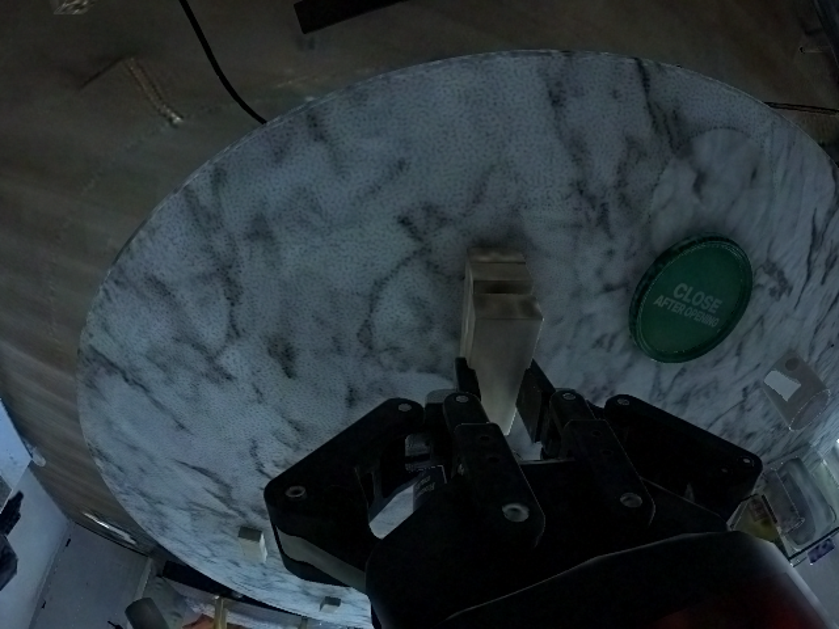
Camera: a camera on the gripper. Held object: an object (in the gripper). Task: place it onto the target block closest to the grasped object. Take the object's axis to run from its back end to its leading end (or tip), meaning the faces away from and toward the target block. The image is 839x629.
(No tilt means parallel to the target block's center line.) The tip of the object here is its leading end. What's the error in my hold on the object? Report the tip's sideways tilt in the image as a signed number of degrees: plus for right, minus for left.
2°
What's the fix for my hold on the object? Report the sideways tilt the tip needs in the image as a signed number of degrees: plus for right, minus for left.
-2°
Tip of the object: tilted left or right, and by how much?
Right by 2°
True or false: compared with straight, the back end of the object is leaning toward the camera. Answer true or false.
false
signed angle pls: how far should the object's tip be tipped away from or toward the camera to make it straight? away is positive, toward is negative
+5°
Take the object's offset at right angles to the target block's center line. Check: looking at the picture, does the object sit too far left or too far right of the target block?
Too far left
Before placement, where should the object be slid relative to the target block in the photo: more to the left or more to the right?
It should be slid more to the right.
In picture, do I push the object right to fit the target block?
Yes
